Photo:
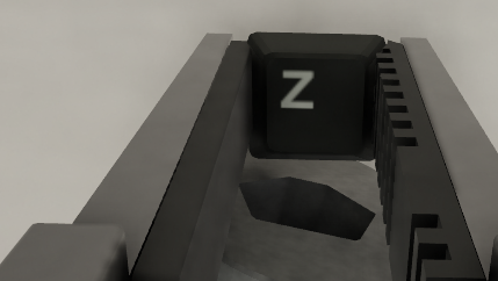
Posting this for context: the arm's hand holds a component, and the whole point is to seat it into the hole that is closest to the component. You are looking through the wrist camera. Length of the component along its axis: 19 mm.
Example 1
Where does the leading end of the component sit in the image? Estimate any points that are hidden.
(314, 163)
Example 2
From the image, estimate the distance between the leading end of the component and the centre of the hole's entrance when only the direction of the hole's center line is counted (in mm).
2.8 mm
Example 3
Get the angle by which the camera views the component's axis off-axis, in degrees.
64°
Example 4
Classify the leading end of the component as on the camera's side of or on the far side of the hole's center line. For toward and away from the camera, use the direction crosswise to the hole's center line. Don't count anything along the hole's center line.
Far side
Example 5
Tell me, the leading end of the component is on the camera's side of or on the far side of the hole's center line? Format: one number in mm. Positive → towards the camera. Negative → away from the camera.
-6.3
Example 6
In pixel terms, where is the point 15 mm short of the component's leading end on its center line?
(316, 61)
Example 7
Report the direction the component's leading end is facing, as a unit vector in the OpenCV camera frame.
[-0.02, 0.92, 0.39]
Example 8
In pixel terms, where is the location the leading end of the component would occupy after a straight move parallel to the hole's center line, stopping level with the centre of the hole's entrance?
(309, 180)
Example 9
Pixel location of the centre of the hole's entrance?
(307, 204)
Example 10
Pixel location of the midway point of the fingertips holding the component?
(315, 80)
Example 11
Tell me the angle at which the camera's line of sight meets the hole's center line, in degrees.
59°
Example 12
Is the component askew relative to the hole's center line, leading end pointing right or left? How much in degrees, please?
Right, 13°
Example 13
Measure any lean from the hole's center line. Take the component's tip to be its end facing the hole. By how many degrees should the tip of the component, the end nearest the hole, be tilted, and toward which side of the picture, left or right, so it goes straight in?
13° to the left
